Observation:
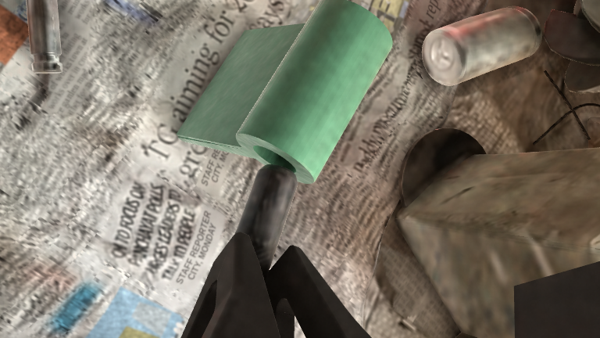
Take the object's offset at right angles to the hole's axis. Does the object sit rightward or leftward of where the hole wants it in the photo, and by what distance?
Rightward, 3.3 mm
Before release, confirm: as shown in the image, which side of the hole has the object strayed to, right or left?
Right
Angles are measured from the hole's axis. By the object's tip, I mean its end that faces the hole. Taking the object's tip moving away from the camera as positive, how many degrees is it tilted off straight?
8°
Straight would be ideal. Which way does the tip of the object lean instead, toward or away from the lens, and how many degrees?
Away from the lens, 8°
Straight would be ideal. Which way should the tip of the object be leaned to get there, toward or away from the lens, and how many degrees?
Toward the lens, 8°
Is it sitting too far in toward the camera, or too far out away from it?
Too far in toward the camera
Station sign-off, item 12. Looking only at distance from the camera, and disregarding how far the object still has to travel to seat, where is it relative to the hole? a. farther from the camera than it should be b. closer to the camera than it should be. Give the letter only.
b
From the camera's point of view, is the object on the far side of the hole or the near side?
The near side
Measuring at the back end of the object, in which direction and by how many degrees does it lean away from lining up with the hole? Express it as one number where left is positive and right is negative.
-11°
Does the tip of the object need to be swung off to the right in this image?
Yes.
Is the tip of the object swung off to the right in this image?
No.
